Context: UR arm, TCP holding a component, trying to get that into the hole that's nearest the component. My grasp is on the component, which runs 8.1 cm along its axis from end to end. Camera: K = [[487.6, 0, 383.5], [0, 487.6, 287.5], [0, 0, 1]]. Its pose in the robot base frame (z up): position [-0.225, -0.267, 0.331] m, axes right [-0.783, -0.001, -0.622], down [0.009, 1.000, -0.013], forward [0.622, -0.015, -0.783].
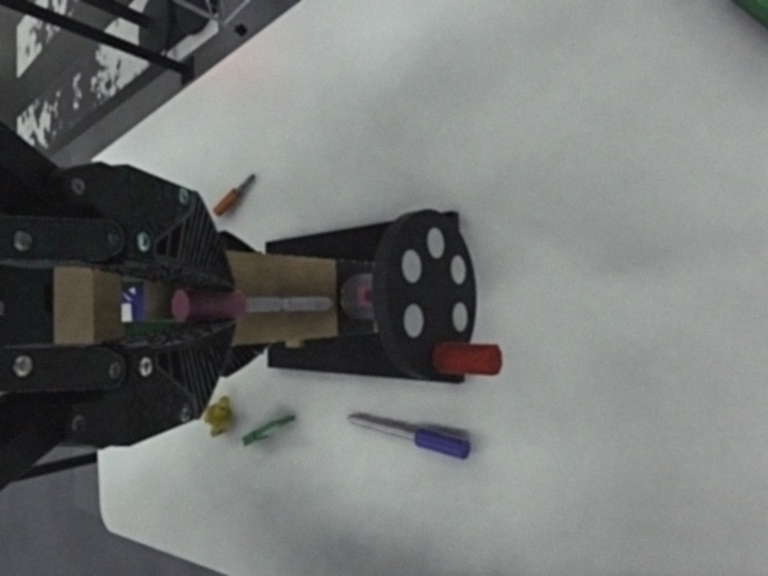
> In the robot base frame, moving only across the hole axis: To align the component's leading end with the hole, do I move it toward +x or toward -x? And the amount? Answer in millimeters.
+x, 0.8 mm
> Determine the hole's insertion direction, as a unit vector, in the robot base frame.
[0.00, 0.00, -1.00]
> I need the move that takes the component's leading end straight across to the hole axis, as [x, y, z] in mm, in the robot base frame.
[0.8, -3.8, 0.0]
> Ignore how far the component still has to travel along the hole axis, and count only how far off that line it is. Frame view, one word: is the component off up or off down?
down
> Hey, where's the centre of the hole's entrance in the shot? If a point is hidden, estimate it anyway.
(368, 296)
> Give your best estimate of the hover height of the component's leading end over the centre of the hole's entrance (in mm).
31.1 mm
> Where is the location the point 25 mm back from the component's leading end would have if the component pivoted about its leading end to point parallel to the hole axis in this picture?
(292, 304)
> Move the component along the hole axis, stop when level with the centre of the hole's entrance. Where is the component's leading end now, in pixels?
(370, 302)
